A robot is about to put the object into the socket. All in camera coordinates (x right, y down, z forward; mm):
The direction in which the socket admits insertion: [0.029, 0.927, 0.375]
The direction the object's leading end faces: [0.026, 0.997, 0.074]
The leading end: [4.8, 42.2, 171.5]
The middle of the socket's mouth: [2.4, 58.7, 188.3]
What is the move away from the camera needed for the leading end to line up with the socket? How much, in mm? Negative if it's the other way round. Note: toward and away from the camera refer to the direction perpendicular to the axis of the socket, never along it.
+9.3
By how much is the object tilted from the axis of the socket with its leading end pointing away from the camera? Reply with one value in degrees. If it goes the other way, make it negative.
-18
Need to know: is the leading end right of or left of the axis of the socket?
right
